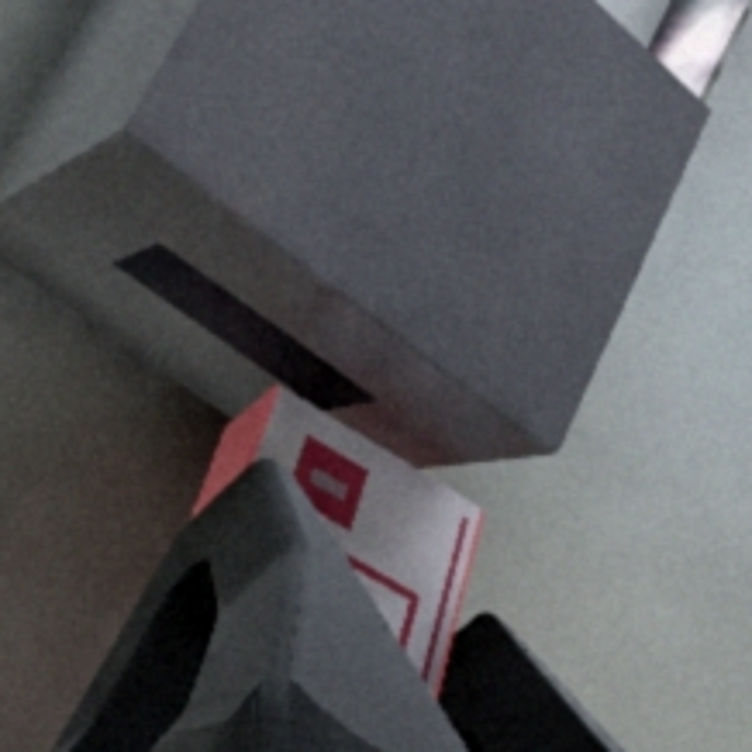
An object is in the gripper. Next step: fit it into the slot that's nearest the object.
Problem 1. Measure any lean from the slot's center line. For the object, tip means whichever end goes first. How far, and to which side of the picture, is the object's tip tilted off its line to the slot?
6° to the left
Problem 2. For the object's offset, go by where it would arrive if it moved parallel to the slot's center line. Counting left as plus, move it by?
18.3 mm
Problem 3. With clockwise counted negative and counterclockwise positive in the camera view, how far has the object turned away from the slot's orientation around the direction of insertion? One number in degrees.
+7°
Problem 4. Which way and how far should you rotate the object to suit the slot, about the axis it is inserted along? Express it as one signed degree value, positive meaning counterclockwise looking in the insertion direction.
-7°
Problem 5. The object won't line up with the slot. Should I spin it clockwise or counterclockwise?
Spin it 7° clockwise.
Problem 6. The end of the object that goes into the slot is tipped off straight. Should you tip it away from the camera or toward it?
toward
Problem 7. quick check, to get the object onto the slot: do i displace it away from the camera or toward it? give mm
toward the camera, 9.7 mm
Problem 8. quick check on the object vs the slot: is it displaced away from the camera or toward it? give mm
away from the camera, 9.7 mm
